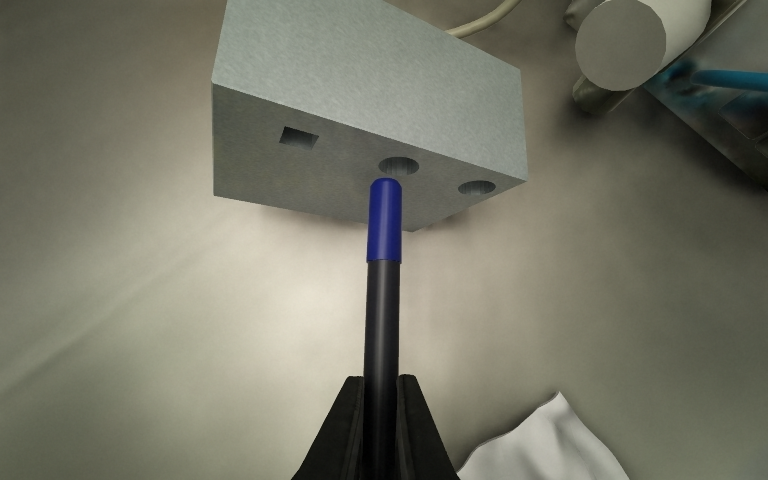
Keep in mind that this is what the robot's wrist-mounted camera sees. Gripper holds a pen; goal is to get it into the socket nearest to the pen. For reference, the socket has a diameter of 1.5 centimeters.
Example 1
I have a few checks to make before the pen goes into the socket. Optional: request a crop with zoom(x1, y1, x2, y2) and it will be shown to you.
zoom(270, 130, 470, 330)
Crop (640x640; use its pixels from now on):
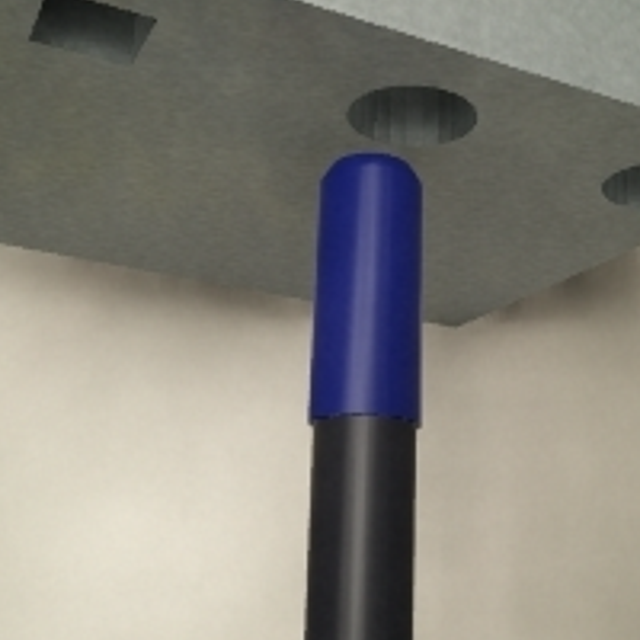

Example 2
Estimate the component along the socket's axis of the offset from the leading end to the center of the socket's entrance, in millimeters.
9

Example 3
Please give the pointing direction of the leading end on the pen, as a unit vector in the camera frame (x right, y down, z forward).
[0.03, -0.97, 0.26]

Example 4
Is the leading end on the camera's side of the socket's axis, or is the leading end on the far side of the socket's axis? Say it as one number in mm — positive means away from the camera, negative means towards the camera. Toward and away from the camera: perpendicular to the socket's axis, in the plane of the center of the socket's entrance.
-5

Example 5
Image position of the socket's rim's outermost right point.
(477, 120)

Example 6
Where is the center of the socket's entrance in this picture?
(412, 117)

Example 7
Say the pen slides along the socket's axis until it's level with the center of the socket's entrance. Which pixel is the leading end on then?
(374, 94)

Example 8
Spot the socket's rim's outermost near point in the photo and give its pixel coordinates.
(414, 85)

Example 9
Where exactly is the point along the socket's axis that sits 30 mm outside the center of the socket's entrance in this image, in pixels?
(403, 370)

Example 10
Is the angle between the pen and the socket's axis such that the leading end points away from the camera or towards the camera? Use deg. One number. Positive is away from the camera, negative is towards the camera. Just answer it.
0.0

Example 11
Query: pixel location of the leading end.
(371, 170)

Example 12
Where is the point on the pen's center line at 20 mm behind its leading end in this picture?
(366, 349)

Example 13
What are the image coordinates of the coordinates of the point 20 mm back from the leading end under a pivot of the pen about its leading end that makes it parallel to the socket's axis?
(363, 349)

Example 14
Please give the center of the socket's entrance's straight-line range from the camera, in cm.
12.6 cm
